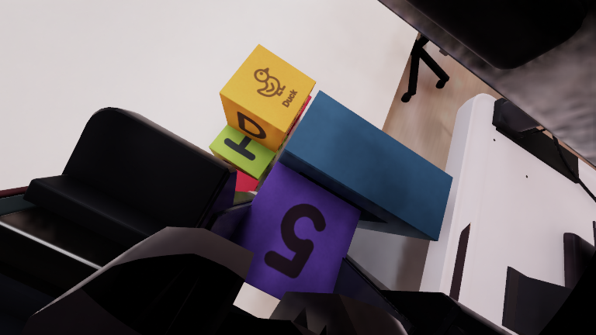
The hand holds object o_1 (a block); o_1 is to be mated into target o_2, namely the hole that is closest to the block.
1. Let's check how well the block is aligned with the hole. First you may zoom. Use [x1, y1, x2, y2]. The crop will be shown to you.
[190, 60, 450, 320]
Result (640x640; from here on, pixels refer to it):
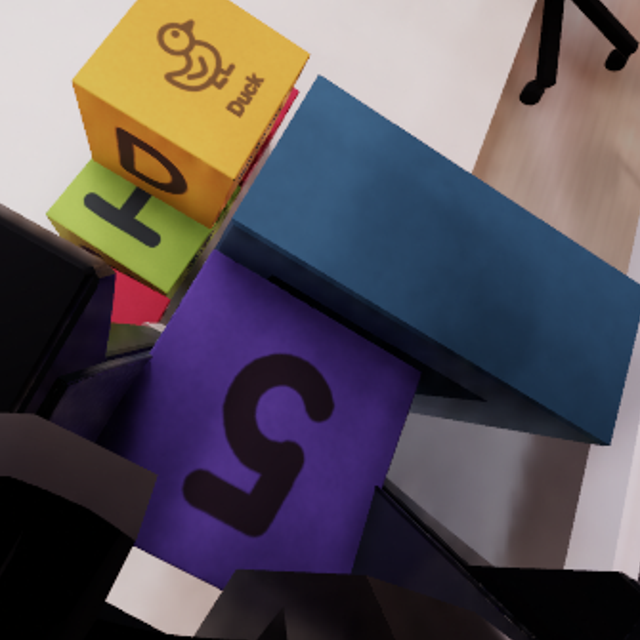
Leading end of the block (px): (282, 329)
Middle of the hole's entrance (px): (333, 345)
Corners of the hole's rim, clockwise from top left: (228, 307), (273, 274), (488, 401), (371, 389)
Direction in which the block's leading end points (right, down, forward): [0.44, -0.81, 0.38]
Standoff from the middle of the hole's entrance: 2.3 mm
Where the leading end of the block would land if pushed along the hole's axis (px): (286, 321)
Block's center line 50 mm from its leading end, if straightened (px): (179, 531)
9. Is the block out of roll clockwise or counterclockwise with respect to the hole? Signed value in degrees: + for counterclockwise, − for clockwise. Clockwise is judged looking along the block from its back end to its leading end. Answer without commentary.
0
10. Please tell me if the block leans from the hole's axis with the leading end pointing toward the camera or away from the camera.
Away
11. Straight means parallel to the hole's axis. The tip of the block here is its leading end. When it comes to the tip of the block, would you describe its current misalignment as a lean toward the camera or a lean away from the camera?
Away
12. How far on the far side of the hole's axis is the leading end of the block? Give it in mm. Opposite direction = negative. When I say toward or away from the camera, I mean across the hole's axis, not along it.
-0.3
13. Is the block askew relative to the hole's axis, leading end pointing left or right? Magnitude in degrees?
Left, 1°
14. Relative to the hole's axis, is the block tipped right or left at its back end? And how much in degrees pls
Right, 1°
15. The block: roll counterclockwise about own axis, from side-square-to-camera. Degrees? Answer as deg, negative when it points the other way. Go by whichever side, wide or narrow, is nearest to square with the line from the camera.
-12
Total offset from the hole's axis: 13.1 mm
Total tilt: 4°
